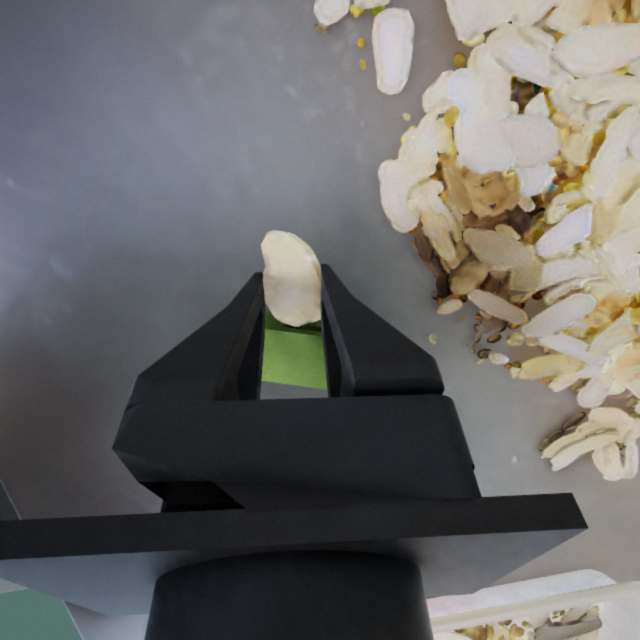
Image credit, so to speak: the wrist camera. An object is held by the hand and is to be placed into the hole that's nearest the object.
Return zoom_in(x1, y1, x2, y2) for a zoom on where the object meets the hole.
zoom_in(200, 200, 400, 400)
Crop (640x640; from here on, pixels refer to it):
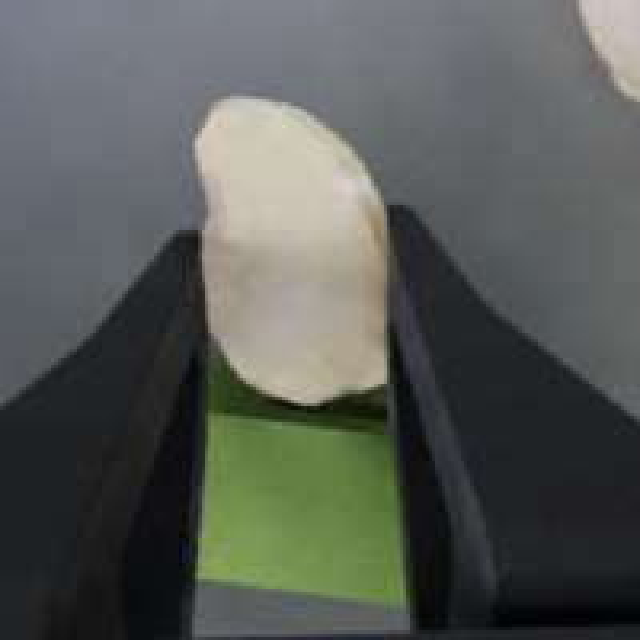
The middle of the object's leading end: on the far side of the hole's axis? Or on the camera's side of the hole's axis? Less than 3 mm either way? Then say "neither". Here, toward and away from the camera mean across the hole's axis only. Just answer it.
neither
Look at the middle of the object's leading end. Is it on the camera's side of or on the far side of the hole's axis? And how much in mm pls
0.9 mm to the camera's side
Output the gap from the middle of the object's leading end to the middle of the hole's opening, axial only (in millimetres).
2.0
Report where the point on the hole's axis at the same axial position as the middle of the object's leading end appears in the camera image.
(363,399)
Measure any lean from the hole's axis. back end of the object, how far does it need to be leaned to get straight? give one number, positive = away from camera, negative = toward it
+6°
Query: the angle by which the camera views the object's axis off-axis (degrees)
45
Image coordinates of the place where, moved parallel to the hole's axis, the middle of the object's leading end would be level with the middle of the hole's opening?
(319,412)
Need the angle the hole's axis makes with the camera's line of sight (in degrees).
50
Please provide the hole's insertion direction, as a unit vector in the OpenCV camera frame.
[-0.06, 0.78, 0.63]
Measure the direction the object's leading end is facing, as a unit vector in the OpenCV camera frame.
[0.10, 0.70, 0.70]
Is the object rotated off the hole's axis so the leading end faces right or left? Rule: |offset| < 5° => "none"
right
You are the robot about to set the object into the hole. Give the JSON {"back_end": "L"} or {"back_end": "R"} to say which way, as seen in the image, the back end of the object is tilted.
{"back_end": "L"}
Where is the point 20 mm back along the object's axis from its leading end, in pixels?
(298,289)
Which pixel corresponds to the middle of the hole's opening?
(362,411)
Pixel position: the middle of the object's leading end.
(320,401)
